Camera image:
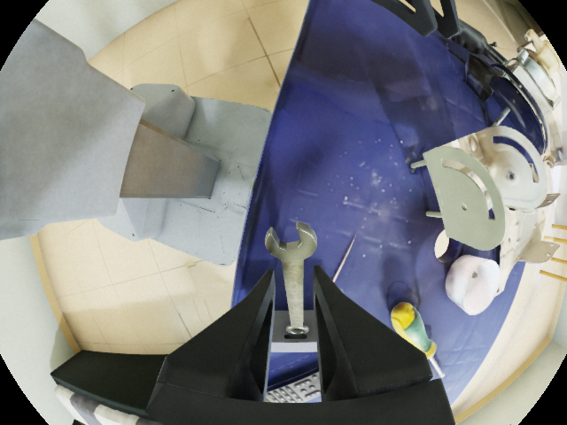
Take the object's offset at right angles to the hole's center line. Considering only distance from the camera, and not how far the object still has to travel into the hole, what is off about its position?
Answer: It is too far from the camera

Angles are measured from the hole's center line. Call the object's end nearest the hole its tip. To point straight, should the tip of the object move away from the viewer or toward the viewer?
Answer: toward

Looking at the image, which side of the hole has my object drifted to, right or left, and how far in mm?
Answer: Right, 2 mm
